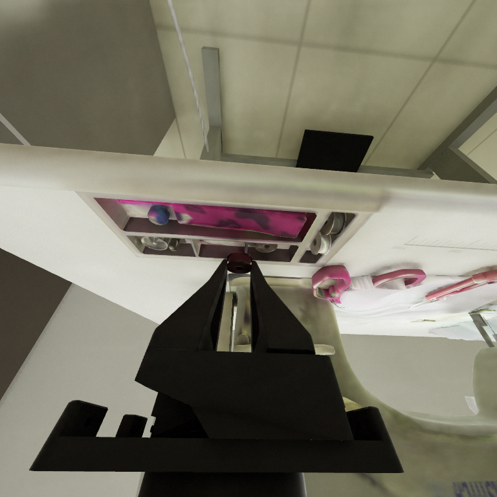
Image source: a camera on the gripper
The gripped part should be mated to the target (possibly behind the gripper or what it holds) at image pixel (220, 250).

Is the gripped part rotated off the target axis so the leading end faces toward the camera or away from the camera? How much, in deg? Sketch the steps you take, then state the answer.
Leading end at (239, 258)
10 mm back along its center line: (239, 269)
If it were straight, that would be at (239, 270)
The difference has a component of 0.1 px toward the camera
At about 0.57 px/mm, that's 0.1 / 0.57 = 0.2 mm
Its rear end leans asin(0.2 / 10) = 1° that way, so its leading end points away from the camera
Final answer: away, 1°

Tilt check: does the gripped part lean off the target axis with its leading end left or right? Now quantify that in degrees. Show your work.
Leading end at (239, 258)
10 mm back along its center line: (239, 269)
If it were straight, that would be at (239, 270)
The difference has a component of 0.2 px left
At about 1.29 px/mm, that's 0.2 / 1.29 = 0.2 mm
Its rear end leans asin(0.2 / 10) = 1° that way, so its leading end points right
Final answer: right, 1°

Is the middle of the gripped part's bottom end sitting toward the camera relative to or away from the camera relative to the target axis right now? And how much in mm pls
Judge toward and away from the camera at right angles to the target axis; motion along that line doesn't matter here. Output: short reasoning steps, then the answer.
Leading end at (239, 258), target at (220, 250)
Gap along the axis ≈ 13.0 mm
Pushed straight in, it lands at (240, 245)
Its miss has a component of 6.8 px toward the camera
Scale that way ≈ 0.63 px/mm
Offset = 6.8 / 0.63 = 10.8 mm
Final answer: toward, 10.8 mm
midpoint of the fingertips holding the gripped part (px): (239, 265)
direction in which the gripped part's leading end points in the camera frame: [0.04, -0.83, 0.56]
